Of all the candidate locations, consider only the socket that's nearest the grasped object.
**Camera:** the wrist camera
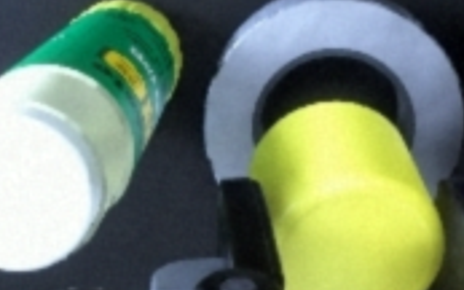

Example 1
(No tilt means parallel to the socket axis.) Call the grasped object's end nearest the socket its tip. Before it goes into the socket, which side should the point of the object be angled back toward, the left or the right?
It should be angled back toward the right.
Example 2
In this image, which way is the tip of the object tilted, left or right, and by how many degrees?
Left, 7 degrees
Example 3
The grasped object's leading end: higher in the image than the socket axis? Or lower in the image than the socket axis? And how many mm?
Higher, 0.9 mm
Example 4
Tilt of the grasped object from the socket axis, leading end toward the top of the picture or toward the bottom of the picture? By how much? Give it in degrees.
Up, 12 degrees
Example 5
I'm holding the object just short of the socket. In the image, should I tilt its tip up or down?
Down
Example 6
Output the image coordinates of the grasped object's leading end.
[328, 173]
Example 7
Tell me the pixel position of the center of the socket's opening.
[332, 127]
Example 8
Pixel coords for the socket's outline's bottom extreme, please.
[328, 196]
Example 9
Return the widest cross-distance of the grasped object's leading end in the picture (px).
161 px
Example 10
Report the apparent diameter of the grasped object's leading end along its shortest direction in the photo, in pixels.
136 px
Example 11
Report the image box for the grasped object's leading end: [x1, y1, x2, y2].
[249, 101, 408, 239]
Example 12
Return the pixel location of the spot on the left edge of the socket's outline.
[259, 125]
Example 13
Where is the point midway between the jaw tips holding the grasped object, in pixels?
[342, 227]
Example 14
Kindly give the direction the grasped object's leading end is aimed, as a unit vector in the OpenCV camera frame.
[0.01, -0.48, 0.88]
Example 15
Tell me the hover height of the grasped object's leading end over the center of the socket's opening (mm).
37.9 mm
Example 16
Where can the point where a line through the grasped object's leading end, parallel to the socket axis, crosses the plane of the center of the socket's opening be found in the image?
[320, 123]
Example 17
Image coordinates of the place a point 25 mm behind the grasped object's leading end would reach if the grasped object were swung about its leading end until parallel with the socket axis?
[336, 217]
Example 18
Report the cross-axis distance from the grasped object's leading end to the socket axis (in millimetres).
3.0 mm
